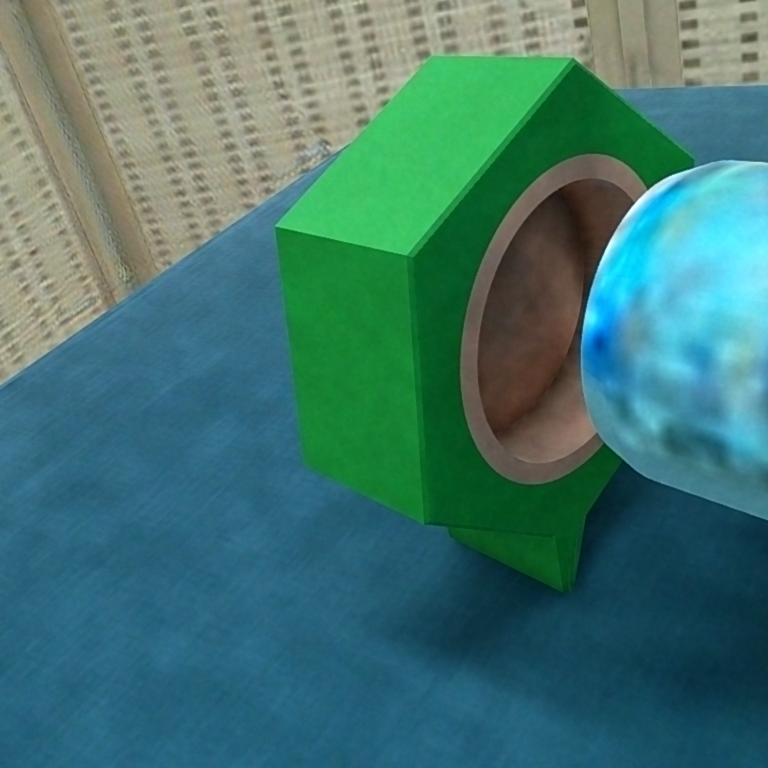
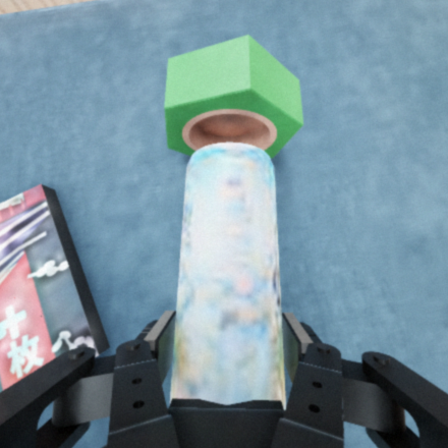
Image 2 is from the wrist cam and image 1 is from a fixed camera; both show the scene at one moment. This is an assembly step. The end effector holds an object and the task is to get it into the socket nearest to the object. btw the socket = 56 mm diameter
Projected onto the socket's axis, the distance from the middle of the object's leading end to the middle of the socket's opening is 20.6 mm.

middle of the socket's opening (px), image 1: (573, 325)
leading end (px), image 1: (667, 318)
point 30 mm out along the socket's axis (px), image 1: (716, 361)
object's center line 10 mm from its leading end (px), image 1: (719, 329)
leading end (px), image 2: (230, 162)
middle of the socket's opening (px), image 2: (229, 138)
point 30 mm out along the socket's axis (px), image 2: (229, 178)
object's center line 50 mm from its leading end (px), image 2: (229, 239)
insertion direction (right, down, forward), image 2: [0.00, -0.96, 0.27]
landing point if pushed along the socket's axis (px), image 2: (230, 133)
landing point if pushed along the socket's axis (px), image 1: (571, 297)
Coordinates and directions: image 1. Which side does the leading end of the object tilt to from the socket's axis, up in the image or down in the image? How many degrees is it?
down, 1 degree
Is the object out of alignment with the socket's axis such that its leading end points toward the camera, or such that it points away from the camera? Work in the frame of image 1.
away
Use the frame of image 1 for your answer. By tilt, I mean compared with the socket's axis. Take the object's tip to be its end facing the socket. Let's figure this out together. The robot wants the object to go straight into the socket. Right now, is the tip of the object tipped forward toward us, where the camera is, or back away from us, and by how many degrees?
Back away from us, 2 degrees.
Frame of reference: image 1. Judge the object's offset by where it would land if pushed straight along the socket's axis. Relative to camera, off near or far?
Near
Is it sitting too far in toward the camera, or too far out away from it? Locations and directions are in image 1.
Too far in toward the camera
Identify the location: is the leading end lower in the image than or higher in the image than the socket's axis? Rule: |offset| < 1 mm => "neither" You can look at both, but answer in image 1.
higher
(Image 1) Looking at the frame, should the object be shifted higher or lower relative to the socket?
Lower
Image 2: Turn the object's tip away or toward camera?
toward
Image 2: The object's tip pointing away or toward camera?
away
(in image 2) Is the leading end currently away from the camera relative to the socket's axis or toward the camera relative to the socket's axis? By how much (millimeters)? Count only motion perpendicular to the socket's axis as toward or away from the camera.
toward, 6 mm
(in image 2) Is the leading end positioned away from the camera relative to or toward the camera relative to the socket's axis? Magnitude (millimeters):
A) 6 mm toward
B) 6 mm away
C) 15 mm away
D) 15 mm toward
A
